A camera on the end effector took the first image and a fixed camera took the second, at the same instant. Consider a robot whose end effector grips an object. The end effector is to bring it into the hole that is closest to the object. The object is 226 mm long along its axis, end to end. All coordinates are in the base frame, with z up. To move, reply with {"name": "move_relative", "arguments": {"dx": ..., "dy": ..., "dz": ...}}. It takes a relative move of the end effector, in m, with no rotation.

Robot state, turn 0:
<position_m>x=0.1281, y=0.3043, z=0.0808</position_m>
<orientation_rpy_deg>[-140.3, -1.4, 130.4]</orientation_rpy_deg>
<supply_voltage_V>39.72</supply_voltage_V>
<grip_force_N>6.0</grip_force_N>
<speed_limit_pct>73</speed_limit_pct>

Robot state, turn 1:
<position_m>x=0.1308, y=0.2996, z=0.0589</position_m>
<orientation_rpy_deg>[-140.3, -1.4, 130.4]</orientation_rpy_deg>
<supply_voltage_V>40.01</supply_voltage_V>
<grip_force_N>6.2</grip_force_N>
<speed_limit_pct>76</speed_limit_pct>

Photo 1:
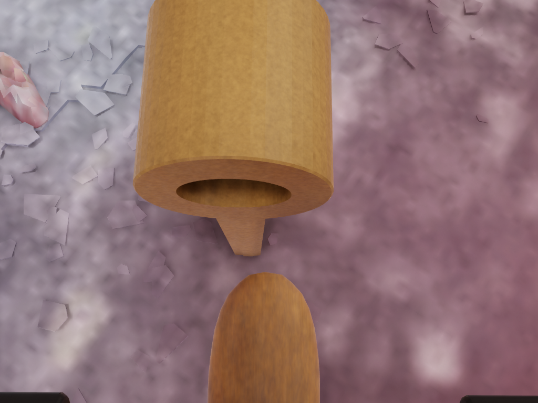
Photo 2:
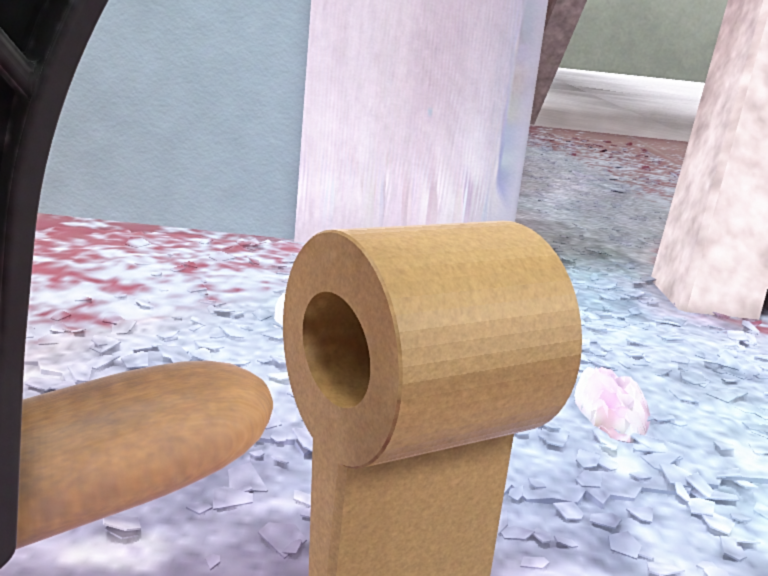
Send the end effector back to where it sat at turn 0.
{"name": "move_relative", "arguments": {"dx": -0.0027, "dy": 0.0047, "dz": 0.0219}}
